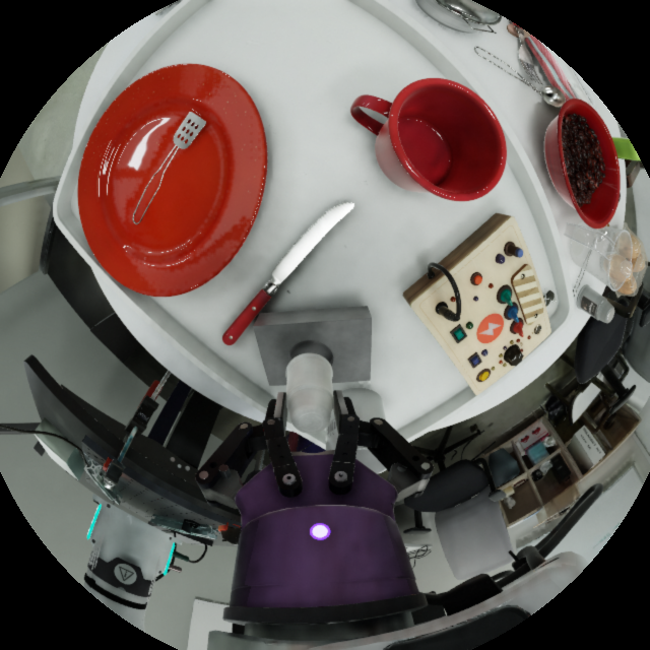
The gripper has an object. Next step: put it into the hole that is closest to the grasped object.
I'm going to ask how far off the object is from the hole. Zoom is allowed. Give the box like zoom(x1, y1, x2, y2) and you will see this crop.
zoom(220, 310, 400, 490)
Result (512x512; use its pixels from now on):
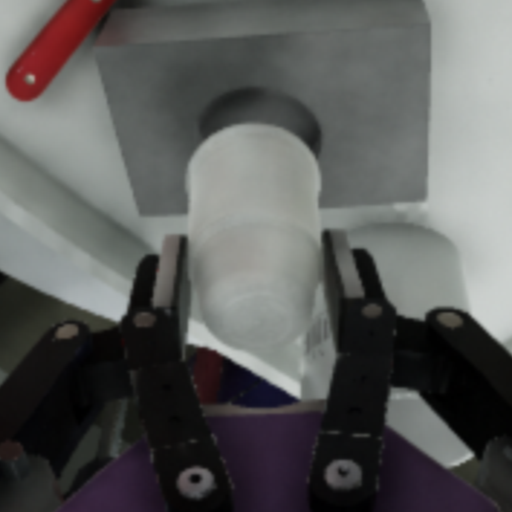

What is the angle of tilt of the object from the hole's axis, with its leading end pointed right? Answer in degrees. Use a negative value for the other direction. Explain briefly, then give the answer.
Leading end at (253, 181)
50 mm back along its center line: (255, 274)
If it were straight, that would be at (243, 293)
The difference has a component of 10.5 px right
At about 3.53 px/mm, that's 10.5 / 3.53 = 3.0 mm
Its back end leans asin(3.0 / 50) = 3° that way, so its leading end points left
=> -3

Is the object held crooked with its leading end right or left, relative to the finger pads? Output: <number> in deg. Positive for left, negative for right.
0

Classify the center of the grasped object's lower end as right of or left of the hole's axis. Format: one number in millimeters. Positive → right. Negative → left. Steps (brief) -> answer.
Leading end at (253, 181), hole at (257, 141)
Gap along the axis ≈ 27.2 mm
Pushed straight in, it lands at (257, 134)
Its miss has a component of 0.9 px left
Scale that way ≈ 2.68 px/mm
Offset = 0.9 / 2.68 = 0.3 mm
=> -0.3

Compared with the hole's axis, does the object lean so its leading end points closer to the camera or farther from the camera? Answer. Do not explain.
Farther

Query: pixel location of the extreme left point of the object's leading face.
(186, 177)

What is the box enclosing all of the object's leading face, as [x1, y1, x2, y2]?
[186, 122, 319, 235]

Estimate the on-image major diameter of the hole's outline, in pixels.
128

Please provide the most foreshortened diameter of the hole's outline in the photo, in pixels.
101

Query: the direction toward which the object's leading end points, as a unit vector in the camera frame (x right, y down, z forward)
[-0.07, -0.35, 0.94]
